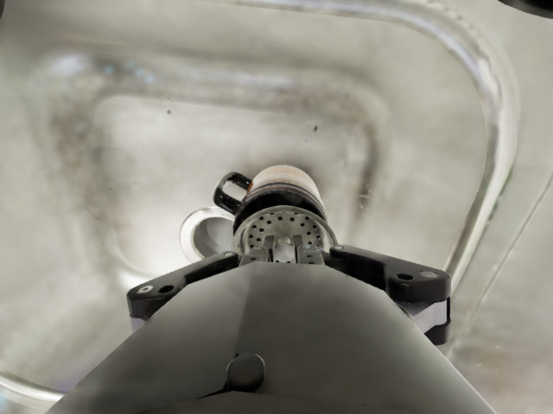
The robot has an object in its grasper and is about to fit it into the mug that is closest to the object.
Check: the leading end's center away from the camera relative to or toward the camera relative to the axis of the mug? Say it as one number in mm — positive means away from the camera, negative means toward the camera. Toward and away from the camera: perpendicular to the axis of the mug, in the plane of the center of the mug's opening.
+0.1
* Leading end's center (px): (284, 241)
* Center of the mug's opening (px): (280, 237)
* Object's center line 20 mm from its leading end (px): (284, 255)
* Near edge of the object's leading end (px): (286, 207)
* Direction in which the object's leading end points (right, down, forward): [0.05, -0.40, 0.92]
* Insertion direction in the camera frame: [0.05, -0.36, 0.93]
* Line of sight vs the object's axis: 32.4°
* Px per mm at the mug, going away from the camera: 1.0
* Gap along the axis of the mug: 6.5 mm
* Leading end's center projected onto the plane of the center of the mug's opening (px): (284, 237)
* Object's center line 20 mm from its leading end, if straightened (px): (284, 254)
